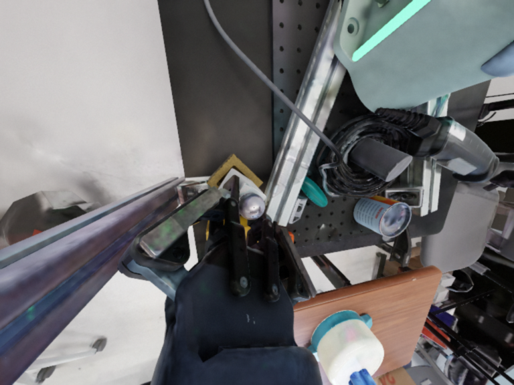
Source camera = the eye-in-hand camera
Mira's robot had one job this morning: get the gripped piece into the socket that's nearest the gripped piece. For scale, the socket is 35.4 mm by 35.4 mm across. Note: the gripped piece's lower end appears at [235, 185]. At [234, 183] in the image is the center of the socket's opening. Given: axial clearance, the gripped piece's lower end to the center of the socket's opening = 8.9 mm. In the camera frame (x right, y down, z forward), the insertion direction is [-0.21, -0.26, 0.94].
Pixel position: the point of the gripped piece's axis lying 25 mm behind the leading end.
[240, 191]

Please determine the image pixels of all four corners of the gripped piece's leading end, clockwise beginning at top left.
[231, 167], [252, 181], [238, 201], [216, 189]

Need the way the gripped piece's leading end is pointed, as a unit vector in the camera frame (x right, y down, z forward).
[-0.35, -0.33, 0.87]

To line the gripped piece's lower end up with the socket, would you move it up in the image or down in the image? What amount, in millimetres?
1.0 mm up

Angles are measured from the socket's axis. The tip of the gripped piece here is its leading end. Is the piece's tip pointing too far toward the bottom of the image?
No

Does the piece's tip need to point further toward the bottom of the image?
Yes

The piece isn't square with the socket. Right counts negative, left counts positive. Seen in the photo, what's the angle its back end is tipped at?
-8°

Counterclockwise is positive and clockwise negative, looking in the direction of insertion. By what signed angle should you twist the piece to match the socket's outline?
-8°

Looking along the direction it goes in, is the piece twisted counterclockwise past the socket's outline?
Yes.

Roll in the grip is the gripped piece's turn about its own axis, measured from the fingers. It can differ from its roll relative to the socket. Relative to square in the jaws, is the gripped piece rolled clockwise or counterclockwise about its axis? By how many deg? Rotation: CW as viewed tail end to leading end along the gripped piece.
1 degree counterclockwise
